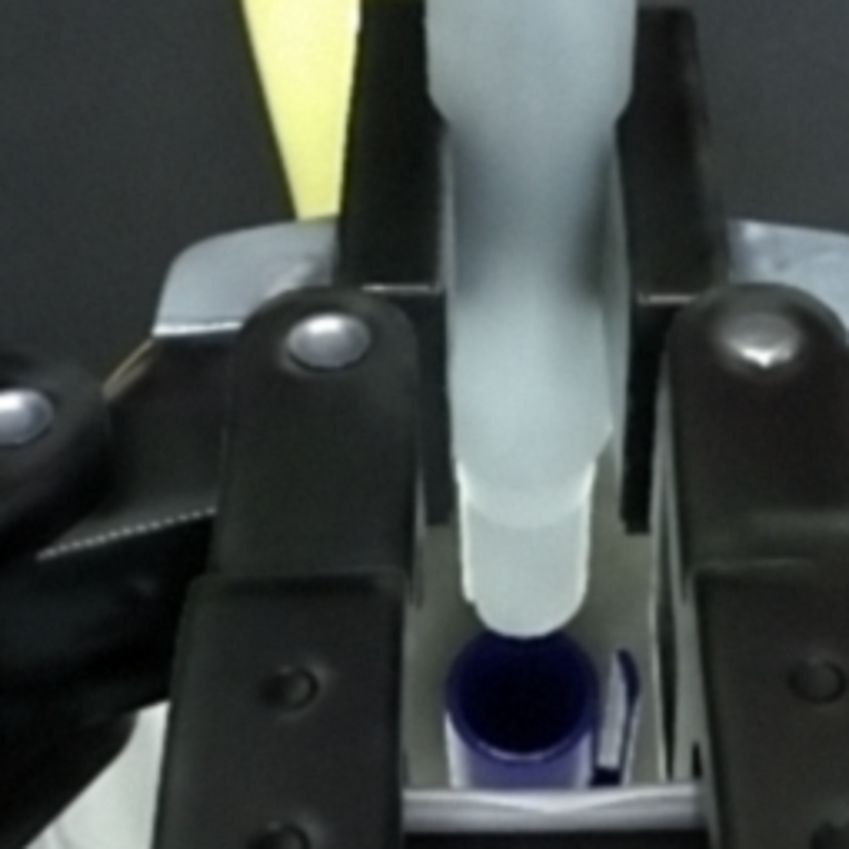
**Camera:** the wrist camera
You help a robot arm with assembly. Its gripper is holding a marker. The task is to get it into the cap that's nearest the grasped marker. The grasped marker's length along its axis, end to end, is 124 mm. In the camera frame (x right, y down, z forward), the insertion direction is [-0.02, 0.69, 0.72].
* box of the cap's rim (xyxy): [457, 632, 586, 752]
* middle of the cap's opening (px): (522, 691)
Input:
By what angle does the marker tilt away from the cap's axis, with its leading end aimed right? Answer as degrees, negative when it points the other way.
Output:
0
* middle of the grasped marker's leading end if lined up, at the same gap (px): (522, 598)
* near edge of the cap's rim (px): (522, 753)
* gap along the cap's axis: 19.0 mm
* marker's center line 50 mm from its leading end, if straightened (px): (524, 268)
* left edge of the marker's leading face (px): (462, 580)
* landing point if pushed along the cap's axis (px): (524, 673)
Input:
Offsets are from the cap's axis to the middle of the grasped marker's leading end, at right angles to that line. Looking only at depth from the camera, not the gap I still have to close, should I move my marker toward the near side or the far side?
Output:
Toward the near side.
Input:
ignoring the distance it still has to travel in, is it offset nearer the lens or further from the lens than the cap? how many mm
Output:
further from the lens, 1.9 mm
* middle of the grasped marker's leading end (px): (524, 580)
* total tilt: 1°
